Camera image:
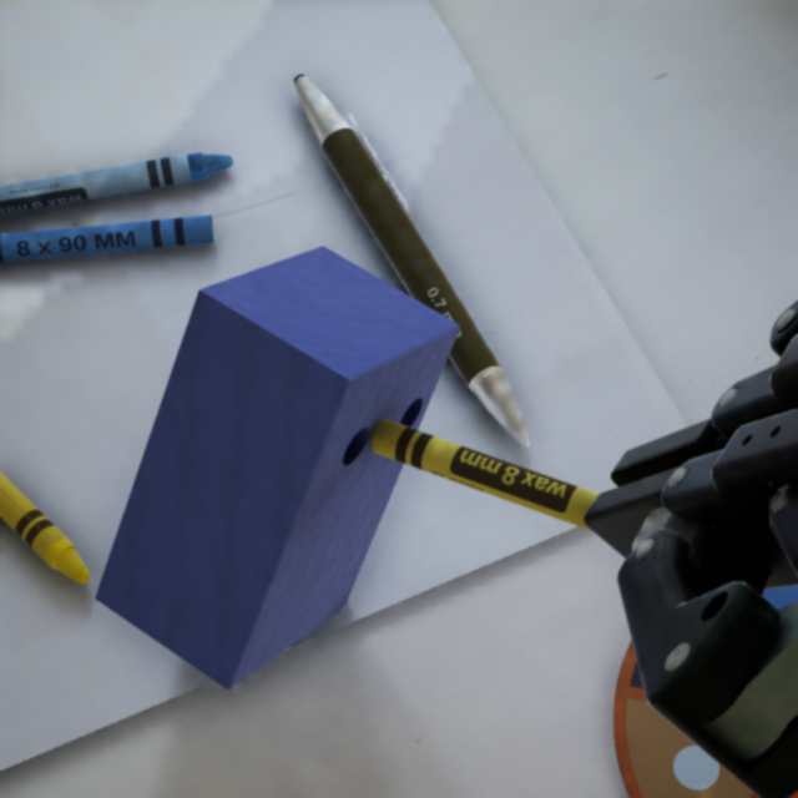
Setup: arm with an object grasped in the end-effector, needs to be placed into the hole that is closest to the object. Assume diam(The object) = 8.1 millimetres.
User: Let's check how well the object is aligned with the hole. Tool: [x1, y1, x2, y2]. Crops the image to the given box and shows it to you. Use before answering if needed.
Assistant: [310, 340, 520, 550]
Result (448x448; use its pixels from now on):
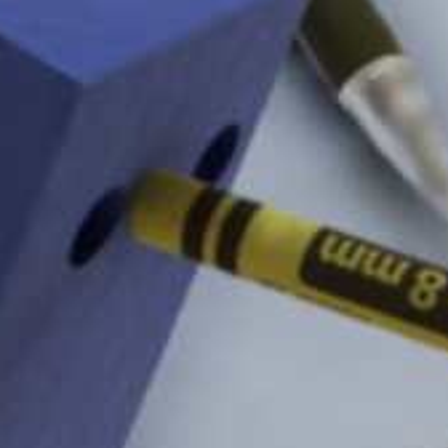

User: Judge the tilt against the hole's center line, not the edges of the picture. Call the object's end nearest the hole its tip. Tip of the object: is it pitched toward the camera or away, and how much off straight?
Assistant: Away, 5°

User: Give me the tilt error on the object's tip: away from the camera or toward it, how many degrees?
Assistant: Away from the camera, 5°

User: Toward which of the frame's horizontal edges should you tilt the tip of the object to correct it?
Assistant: Toward the top edge

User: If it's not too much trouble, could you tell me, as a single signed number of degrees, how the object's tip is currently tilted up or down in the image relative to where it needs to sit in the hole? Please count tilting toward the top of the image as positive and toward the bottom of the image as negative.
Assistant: -11°

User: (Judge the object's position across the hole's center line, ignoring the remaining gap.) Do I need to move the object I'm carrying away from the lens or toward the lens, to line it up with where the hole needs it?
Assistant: I need to move it toward the lens.
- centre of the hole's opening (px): (97, 227)
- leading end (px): (148, 203)
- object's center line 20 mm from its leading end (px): (316, 263)
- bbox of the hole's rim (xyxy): [69, 185, 124, 268]
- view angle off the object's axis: 68°
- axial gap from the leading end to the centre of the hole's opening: 2 mm
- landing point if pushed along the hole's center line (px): (135, 196)
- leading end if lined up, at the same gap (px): (109, 234)
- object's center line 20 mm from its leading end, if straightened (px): (304, 299)
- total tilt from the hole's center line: 12°
